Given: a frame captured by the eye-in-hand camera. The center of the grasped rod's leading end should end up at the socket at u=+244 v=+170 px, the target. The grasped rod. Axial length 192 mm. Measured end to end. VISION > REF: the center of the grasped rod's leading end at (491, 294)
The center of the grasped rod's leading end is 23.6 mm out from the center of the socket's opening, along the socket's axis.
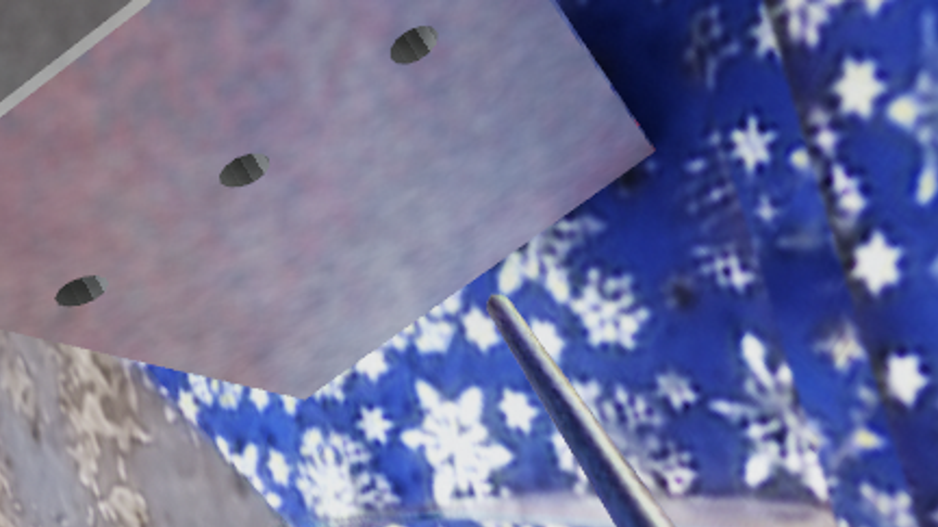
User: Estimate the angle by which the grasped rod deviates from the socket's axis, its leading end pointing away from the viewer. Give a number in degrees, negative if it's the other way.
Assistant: +6
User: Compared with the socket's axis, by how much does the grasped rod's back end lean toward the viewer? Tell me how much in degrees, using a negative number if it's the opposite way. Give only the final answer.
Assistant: +6
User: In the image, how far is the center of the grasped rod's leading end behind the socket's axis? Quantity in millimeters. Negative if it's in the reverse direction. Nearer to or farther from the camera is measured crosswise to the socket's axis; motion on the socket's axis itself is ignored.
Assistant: +1
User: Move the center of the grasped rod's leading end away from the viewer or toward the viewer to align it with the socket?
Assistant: toward
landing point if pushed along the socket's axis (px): (372, 107)
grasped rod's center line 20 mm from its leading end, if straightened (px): (596, 461)
